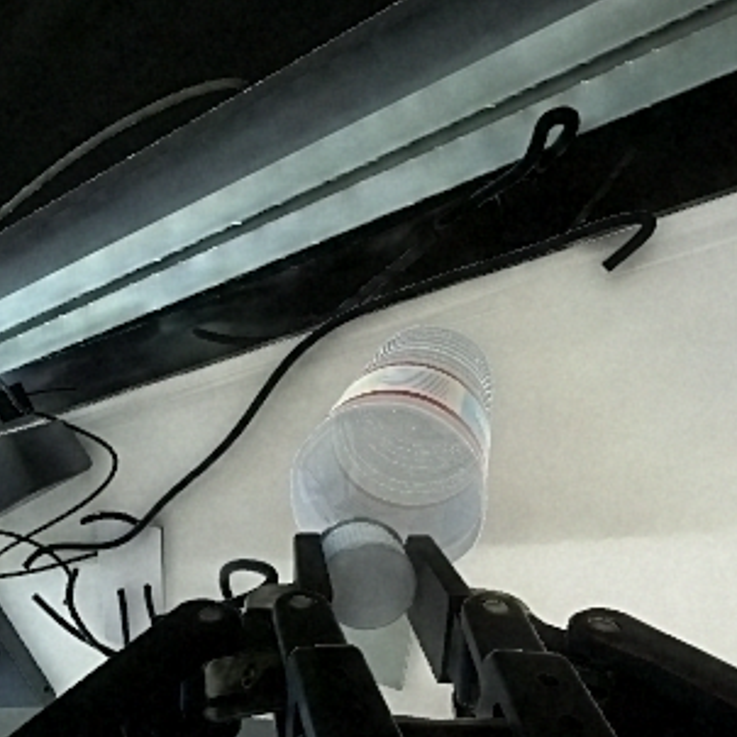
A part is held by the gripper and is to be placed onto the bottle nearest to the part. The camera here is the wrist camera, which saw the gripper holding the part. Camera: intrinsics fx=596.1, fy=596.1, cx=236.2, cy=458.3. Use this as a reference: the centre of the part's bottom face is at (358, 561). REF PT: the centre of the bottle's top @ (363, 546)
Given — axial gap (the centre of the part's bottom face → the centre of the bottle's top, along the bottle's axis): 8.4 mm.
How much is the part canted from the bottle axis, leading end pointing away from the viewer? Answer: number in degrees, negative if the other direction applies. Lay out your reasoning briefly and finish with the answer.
Leading end at (358, 561)
10 mm back along its center line: (363, 576)
If it were straight, that would be at (350, 580)
The difference has a component of 7.3 px toward the viewer
At about 3.02 px/mm, that's 7.3 / 3.02 = 2.4 mm
Its back end leans asin(2.4 / 10) = 14° that way, so its leading end points away from the viewer
So: 14
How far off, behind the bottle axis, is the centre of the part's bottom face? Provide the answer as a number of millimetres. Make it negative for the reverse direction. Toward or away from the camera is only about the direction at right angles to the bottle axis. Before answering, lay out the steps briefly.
Leading end at (358, 561), bottle at (363, 546)
Gap along the axis ≈ 8.4 mm
Pushed straight on, it lands at (363, 546)
Its miss has a component of 0.3 px toward the viewer
Scale that way ≈ 2.83 px/mm
Offset = 0.3 / 2.83 = 0.1 mm
So: -0.1
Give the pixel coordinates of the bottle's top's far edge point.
(351, 576)
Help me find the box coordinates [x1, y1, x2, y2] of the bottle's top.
[324, 510, 404, 580]
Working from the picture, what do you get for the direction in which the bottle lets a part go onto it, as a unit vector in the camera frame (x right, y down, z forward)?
[0.38, -0.38, 0.84]
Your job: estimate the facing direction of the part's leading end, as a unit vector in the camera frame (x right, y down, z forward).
[0.04, -0.25, 0.97]
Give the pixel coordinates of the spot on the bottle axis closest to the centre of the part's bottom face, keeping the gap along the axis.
(357, 561)
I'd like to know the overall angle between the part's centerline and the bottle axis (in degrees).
22°
